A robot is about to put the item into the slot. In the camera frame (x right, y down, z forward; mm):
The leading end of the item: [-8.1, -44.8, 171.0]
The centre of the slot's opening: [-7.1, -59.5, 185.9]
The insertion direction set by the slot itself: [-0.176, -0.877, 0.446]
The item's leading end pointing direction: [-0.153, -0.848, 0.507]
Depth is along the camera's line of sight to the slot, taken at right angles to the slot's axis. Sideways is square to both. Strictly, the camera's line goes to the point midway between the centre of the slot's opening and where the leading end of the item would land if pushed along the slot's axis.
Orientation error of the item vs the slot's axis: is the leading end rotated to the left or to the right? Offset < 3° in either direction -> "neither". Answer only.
neither
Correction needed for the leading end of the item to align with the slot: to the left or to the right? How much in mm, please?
4 mm right
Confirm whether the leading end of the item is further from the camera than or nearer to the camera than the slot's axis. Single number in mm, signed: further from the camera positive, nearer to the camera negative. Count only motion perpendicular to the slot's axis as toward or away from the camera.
-7
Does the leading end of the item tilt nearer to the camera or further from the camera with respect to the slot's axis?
Further
